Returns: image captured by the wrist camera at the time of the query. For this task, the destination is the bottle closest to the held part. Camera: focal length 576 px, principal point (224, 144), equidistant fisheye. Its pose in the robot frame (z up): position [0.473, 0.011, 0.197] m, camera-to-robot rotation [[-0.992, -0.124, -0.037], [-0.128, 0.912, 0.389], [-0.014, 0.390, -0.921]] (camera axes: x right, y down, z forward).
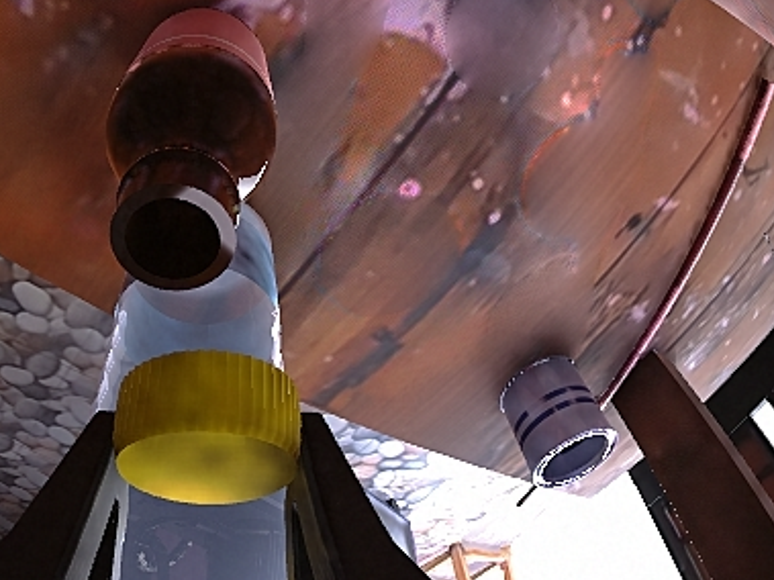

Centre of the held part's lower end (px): (208, 401)
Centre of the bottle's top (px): (172, 240)
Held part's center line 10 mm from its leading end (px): (207, 451)
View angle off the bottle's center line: 33°
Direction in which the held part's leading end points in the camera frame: [0.01, -0.54, 0.84]
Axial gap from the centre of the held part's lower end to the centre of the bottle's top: 27.5 mm
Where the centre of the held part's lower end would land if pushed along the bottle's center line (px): (213, 304)

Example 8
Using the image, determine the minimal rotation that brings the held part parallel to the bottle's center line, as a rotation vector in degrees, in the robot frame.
[10, 2, 0]

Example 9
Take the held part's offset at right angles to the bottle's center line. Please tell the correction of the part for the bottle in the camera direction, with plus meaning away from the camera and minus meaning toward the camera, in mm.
-15.1 mm

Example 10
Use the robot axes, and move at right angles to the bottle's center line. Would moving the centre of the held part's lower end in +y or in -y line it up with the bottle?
-y

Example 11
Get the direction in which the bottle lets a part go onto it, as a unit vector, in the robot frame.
[0.00, 0.00, -1.00]

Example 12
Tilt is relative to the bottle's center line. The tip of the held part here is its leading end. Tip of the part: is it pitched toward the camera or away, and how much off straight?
Toward, 10°

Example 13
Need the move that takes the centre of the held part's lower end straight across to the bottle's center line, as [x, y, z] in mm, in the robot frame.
[9.9, -14.9, 0.0]
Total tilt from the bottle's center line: 10°
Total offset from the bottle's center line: 17.9 mm
